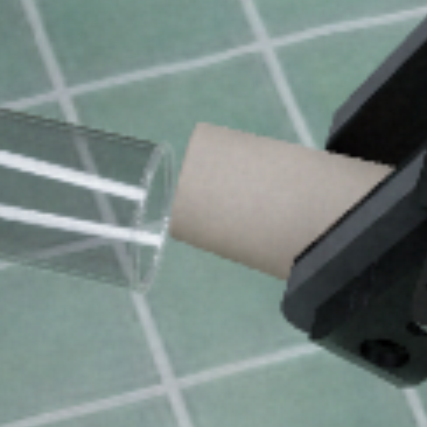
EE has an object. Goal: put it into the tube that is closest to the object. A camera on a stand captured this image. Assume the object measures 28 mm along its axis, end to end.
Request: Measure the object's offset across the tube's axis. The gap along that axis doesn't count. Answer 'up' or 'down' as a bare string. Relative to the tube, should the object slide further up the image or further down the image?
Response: down
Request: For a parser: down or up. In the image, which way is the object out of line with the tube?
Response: up
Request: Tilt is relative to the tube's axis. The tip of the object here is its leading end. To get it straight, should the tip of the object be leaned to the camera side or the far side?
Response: Lean it 6° to the far side.
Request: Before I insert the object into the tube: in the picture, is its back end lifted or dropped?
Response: Dropped
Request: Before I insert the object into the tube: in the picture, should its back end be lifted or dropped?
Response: Lifted
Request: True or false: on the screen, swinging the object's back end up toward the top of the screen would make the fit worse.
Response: False
